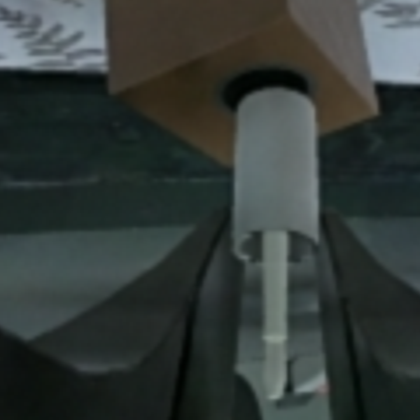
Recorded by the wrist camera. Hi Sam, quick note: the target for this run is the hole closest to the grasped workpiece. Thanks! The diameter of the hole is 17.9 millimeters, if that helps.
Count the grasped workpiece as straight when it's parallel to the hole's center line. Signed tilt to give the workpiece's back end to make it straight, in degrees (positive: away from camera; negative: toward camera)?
+7°

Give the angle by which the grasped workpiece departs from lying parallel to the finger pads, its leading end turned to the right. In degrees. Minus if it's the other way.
0

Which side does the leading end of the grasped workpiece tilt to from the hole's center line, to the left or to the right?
right

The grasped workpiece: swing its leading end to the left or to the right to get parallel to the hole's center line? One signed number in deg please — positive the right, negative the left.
-7

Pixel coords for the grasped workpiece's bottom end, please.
(276, 110)

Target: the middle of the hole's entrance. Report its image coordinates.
(265, 93)

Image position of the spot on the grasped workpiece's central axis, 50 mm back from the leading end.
(274, 353)

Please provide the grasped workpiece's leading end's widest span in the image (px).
77 px

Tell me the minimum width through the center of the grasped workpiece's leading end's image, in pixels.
47 px

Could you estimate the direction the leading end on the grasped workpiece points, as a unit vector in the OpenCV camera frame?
[-0.01, -0.90, 0.44]

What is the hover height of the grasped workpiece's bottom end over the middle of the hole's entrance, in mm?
5 mm

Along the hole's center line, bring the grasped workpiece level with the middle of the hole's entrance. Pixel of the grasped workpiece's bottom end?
(273, 87)
